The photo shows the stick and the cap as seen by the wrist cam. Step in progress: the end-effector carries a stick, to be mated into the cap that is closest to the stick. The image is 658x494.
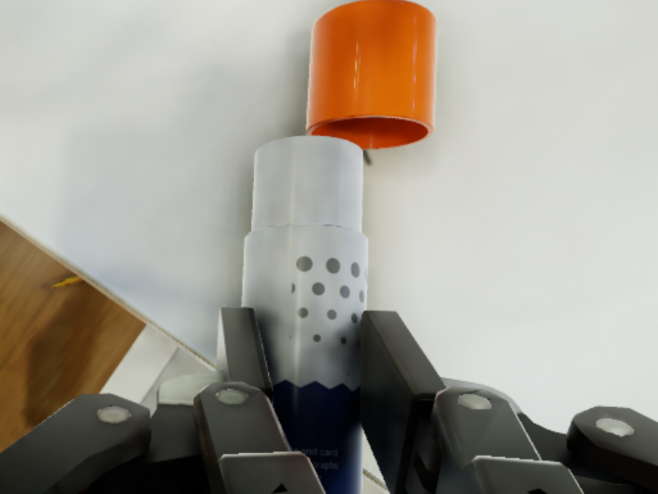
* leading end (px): [308, 155]
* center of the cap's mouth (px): [368, 133]
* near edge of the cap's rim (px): [371, 116]
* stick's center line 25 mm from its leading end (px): [304, 265]
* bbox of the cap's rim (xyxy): [311, 117, 428, 148]
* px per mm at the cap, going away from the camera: 1.3
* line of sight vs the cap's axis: 74°
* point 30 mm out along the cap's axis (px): [362, 270]
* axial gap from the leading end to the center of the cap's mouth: 4.8 mm
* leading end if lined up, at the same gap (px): [367, 155]
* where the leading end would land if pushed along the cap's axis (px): [309, 134]
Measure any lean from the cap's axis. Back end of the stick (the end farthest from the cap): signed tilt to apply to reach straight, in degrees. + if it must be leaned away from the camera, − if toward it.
6°
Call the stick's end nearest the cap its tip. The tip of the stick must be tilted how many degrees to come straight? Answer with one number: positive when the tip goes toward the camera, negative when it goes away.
+6°
